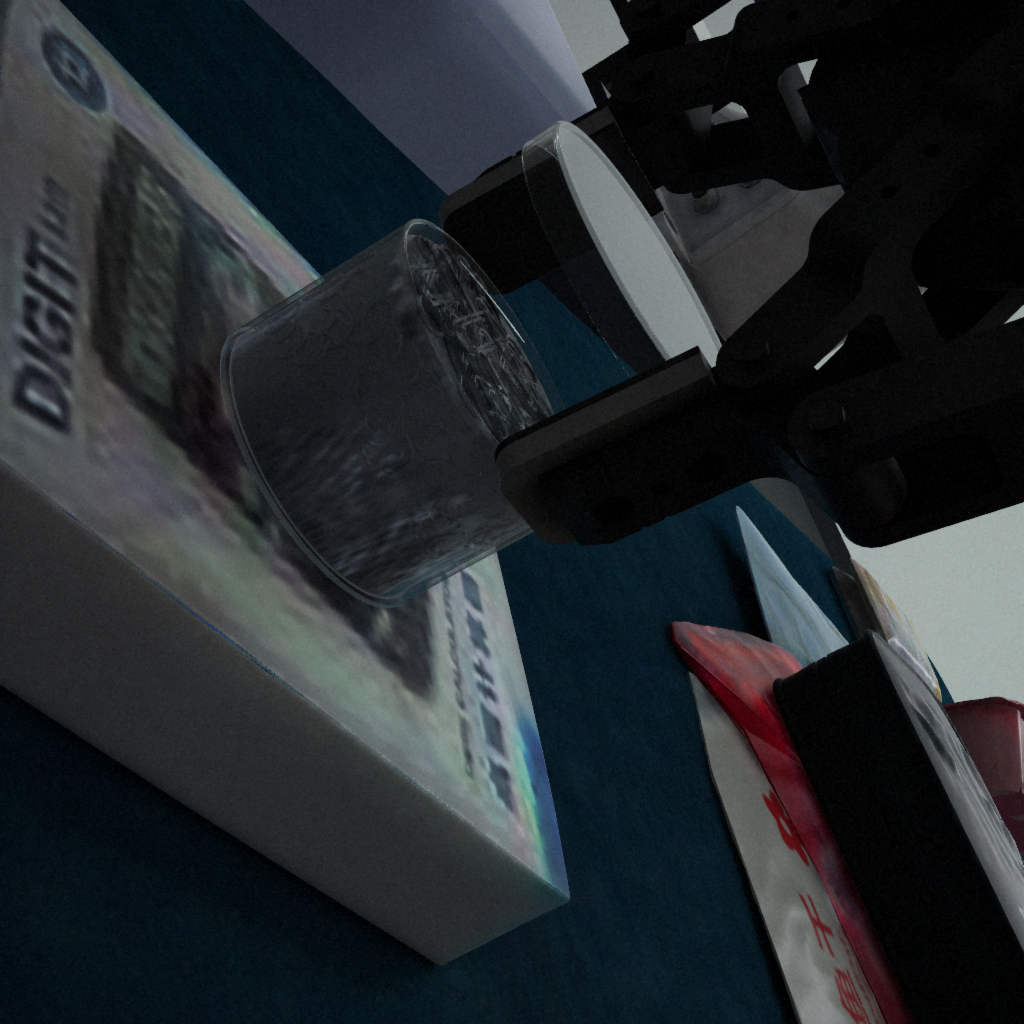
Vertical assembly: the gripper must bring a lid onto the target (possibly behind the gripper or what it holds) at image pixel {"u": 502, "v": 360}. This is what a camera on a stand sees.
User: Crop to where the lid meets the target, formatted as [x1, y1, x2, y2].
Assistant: [330, 70, 860, 600]
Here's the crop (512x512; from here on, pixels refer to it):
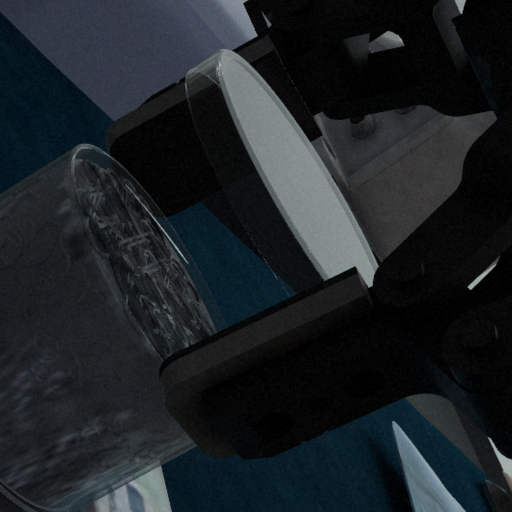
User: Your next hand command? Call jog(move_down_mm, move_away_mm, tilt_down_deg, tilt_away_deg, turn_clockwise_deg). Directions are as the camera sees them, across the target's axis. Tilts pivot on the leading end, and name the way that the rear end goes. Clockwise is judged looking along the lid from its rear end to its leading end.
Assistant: jog(-0.1, -0.3, 1, 1, 0)
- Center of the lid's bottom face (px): (279, 215)
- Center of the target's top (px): (166, 281)
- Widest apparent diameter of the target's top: 318 px
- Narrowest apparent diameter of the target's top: 81 px
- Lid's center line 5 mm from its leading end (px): (303, 201)
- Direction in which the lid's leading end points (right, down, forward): [-0.82, 0.47, 0.32]
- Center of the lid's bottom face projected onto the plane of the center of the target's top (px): (166, 281)
